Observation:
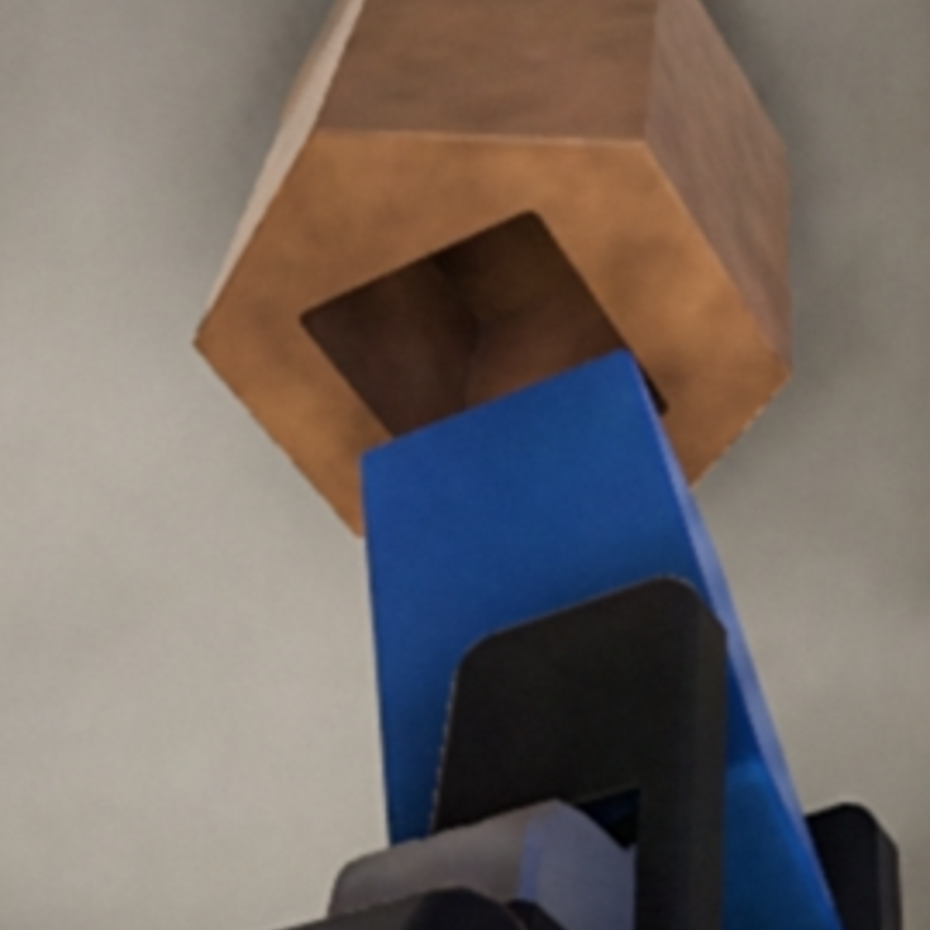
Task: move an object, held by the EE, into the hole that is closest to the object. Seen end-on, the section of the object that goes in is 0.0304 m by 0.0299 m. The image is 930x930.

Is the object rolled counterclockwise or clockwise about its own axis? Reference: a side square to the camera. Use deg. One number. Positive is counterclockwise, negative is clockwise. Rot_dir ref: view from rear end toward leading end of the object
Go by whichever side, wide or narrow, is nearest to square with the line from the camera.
12.3
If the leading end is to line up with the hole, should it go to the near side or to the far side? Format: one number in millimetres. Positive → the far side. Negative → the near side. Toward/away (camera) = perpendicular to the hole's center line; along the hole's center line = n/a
-4.5
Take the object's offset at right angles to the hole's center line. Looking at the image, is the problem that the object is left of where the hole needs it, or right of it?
It's right of it.
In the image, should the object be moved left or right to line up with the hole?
Left
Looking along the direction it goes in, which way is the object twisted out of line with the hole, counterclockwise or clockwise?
It's twisted 9.7° clockwise out of line.
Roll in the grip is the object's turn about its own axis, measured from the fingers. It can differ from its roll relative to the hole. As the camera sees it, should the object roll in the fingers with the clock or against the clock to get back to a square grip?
against the clock
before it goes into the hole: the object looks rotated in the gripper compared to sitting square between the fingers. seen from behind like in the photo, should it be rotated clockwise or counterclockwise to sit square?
counterclockwise
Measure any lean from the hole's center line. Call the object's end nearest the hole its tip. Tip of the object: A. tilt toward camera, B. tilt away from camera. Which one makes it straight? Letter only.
A
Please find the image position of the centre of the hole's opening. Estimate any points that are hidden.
[484, 363]
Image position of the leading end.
[541, 502]
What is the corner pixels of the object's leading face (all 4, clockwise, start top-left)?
[353, 449], [627, 342], [717, 551], [465, 646]
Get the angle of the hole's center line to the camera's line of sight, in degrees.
40.0
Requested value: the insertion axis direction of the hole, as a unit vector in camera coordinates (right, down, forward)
[0.08, -0.59, 0.80]
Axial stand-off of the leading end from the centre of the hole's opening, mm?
15.7 mm
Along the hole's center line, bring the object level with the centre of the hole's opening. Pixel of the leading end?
[555, 406]
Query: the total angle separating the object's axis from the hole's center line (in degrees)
14.3
